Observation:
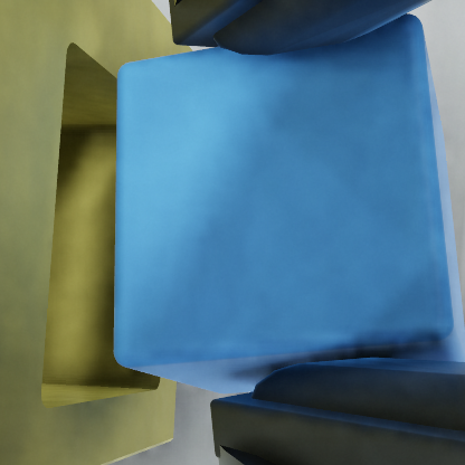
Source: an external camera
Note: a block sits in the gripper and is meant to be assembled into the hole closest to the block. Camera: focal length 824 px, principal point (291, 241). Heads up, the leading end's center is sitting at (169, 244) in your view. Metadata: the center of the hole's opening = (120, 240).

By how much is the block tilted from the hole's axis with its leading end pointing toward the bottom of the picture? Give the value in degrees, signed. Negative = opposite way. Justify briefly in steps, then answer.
Leading end at (169, 244)
30 mm back along its center line: (390, 218)
If it were straight, that would be at (392, 249)
The difference has a component of 31.3 px toward the top of the picture
At about 7.8 px/mm, that's 31.3 / 7.8 = 4.0 mm
Its tail end leans asin(4.0 / 30) = 8° that way, so its leading end points toward the bottom of the picture
Answer: 8
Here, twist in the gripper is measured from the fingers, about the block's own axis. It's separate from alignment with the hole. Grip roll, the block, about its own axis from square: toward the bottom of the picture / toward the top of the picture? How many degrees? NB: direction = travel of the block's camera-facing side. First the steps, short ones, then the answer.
Across its leading end, its midline runs from (168, 118) to (170, 383)
Square in the fingers, that would run from (155, 108) to (183, 382)
So it's rolled about 15° toward the top of the picture
Answer: 15° up
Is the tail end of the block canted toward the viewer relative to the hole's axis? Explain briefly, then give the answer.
If it were straight, the block would be seen about 72° from end-on
It's seen about 69° from end-on
Its tail end leans 72 - 69 = 3° toward the viewer, so its leading end points away from the viewer
Answer: Yes
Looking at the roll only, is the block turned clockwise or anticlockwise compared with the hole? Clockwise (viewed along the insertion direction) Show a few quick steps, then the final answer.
Across its leading end, its midline runs from (168, 118) to (170, 383)
Matched to the hole, that would run from (161, 112) to (178, 383)
So it's rolled about 9° clockwise
Answer: Clockwise
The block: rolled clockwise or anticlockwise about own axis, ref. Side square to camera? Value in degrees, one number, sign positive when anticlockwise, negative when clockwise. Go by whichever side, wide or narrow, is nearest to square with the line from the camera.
-18
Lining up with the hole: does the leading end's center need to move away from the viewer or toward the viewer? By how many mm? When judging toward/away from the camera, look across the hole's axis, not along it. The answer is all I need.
0.3 mm toward
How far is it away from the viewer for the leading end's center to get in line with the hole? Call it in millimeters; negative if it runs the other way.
-0.3
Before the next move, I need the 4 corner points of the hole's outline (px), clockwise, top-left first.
(67, 37), (175, 127), (159, 389), (39, 409)
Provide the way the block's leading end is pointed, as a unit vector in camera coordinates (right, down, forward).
[-0.97, 0.11, 0.22]
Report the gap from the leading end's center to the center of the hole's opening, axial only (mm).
6.8
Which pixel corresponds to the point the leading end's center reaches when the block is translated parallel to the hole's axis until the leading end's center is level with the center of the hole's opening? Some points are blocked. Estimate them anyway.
(121, 243)
